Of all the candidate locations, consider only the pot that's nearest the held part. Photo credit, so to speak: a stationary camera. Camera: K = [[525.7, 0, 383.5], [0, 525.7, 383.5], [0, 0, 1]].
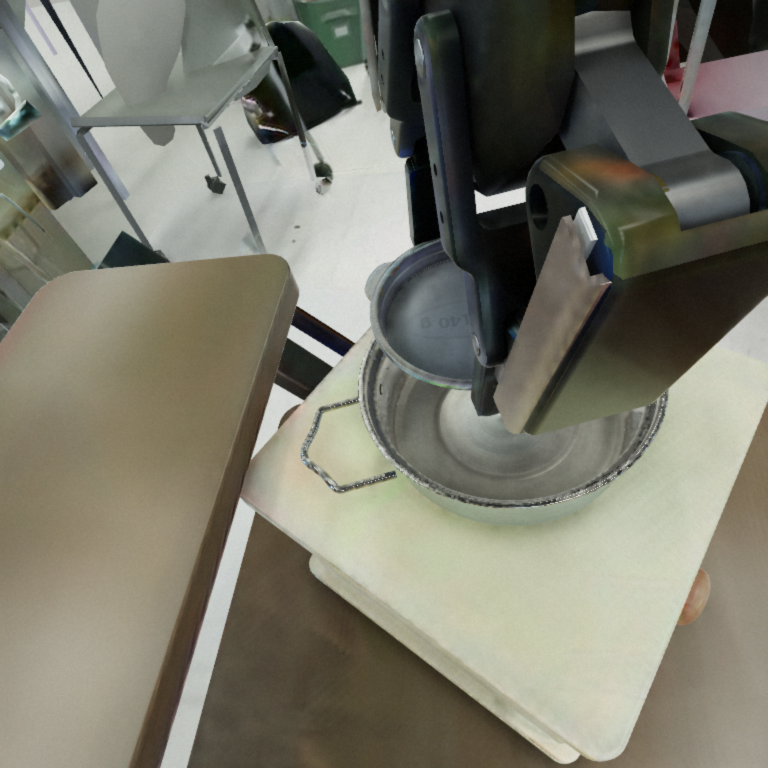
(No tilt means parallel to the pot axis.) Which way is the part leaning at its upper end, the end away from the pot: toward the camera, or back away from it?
Toward the camera
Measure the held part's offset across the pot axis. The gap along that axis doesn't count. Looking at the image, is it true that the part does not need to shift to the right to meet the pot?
No
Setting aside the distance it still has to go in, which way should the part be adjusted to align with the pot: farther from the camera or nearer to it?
Nearer
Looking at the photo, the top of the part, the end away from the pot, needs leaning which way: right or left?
left
